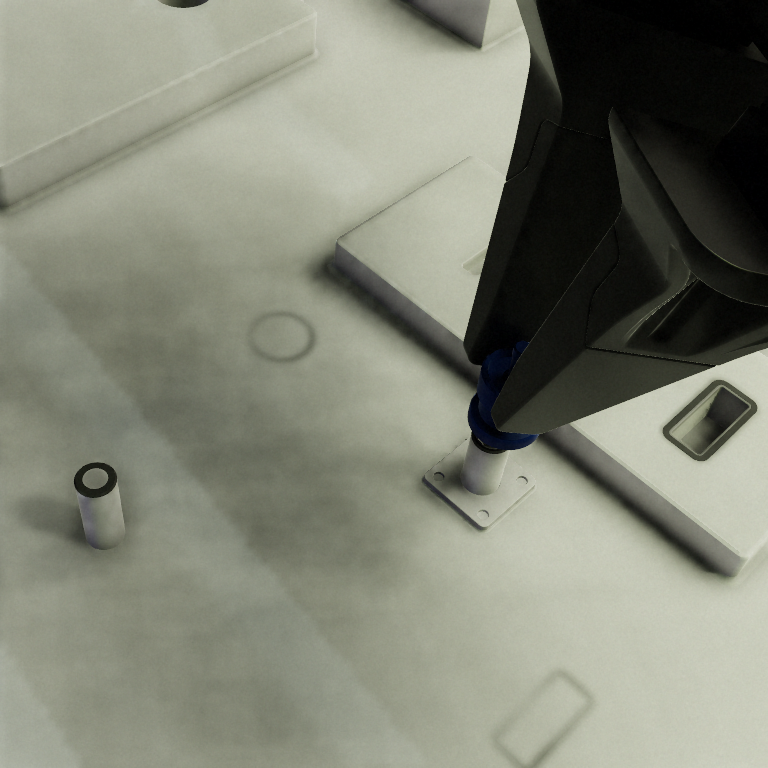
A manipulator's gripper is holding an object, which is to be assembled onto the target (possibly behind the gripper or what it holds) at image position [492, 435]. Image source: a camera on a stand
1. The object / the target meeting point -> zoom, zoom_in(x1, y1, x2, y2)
zoom_in(380, 300, 570, 490)
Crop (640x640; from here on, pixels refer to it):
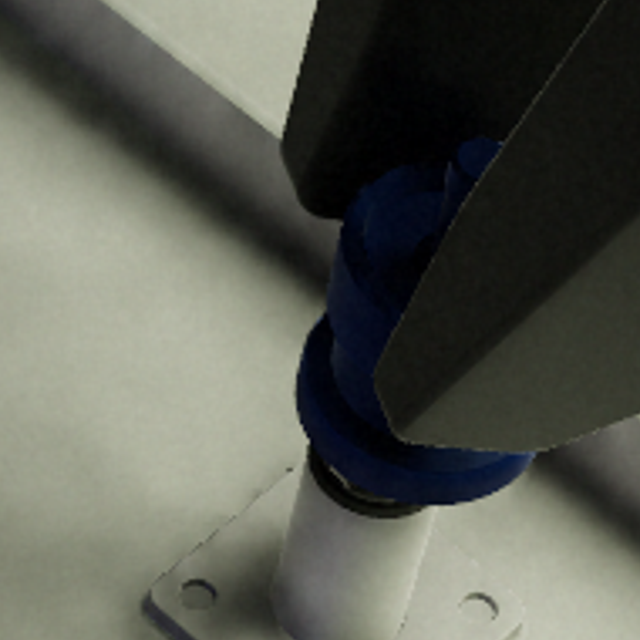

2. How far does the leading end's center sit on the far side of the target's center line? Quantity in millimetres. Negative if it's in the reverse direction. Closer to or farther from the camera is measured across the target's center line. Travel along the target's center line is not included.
-0.8

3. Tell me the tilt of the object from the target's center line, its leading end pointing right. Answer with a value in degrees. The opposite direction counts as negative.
1

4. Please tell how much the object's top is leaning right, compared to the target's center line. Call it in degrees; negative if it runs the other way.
-1

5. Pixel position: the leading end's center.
(417,409)

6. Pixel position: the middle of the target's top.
(379,454)

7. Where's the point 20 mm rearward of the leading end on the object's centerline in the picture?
(479,181)

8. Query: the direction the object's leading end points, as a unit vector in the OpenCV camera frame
[-0.08, 0.63, 0.77]

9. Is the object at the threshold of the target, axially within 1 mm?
No

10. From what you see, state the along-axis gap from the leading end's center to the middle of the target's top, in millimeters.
6.1 mm

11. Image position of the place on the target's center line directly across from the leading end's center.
(397,392)

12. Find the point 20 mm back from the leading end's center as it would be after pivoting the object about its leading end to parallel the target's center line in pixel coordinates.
(483,183)

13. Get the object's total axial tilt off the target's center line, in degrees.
1°
